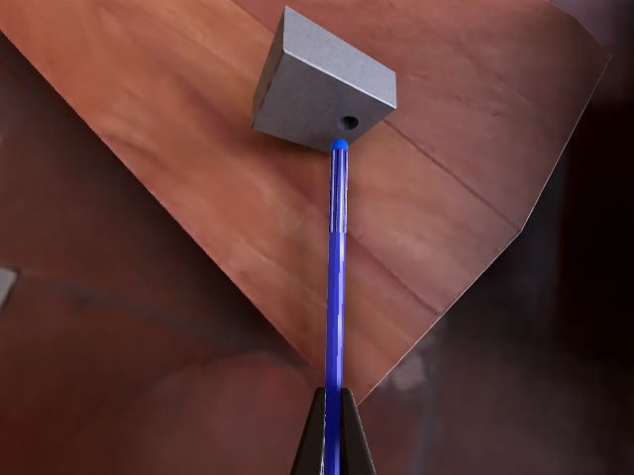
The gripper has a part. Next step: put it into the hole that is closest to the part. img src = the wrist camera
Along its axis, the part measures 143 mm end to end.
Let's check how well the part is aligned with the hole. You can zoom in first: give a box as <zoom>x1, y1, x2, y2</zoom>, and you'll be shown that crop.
<zoom>290, 90, 420, 220</zoom>
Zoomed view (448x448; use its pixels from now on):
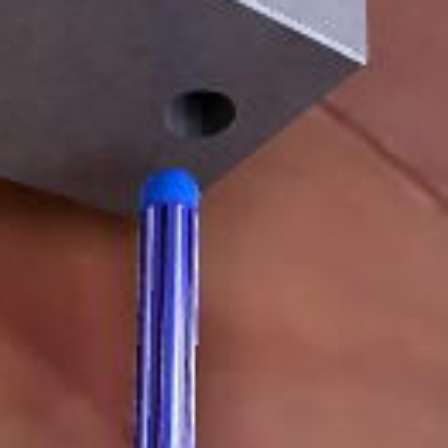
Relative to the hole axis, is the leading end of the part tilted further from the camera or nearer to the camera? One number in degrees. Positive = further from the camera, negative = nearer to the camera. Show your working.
If it were straight, the part would be seen about 58° from end-on
It's seen about 63° from end-on
Its tail end leans 63 - 58 = 5° further from the camera, so its leading end points nearer to the camera
Answer: -5
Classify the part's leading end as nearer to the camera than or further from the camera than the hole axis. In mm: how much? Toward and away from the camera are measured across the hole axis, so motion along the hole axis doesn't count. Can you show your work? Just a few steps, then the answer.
Leading end at (169, 179), hole at (198, 115)
Gap along the axis ≈ 4.6 mm
Pushed straight in, it lands at (170, 143)
Its miss has a component of 26.6 px further from the camera
Scale that way ≈ 5.55 px/mm
Offset = 26.6 / 5.55 = 4.8 mm
Answer: further, 4.8 mm
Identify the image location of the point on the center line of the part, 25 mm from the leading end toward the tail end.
(164, 389)
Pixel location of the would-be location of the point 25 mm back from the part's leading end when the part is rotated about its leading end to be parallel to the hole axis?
(168, 385)
